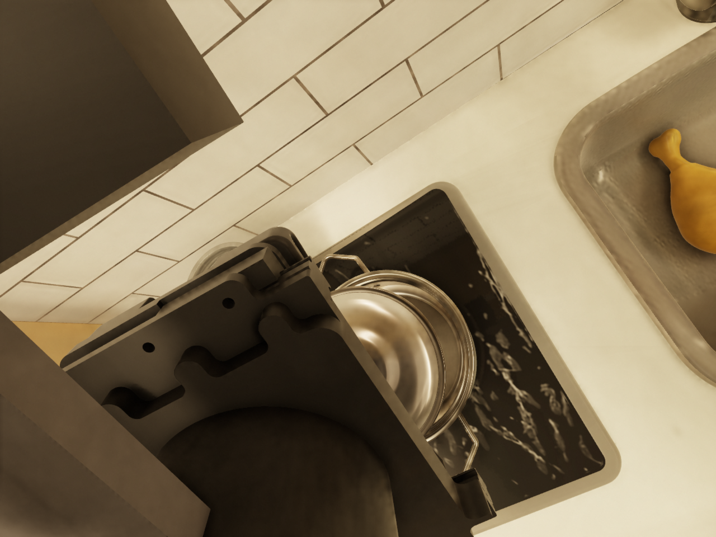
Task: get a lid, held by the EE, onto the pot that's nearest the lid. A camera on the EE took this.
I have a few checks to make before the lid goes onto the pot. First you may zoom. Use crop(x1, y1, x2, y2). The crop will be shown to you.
crop(130, 167, 500, 537)
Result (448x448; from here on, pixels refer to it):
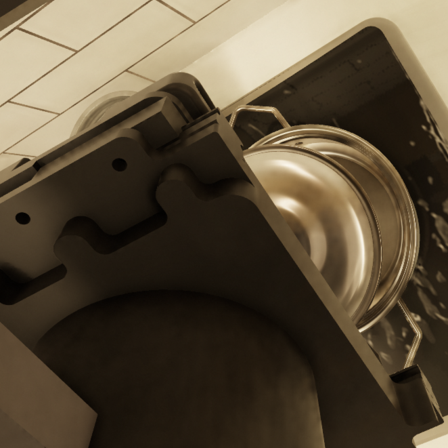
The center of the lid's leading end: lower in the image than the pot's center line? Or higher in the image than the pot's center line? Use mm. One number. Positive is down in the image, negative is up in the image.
5.3
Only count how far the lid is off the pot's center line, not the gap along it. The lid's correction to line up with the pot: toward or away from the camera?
Toward
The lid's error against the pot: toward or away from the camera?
Away
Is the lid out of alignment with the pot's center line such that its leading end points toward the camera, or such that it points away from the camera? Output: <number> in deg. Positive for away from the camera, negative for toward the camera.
7
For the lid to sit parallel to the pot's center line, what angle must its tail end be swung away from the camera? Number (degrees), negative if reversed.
7
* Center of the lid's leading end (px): (276, 247)
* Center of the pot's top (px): (306, 230)
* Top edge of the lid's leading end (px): (260, 145)
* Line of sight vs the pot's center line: 18°
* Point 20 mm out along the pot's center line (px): (292, 232)
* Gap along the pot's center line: 17.7 mm
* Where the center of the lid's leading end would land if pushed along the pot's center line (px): (290, 244)
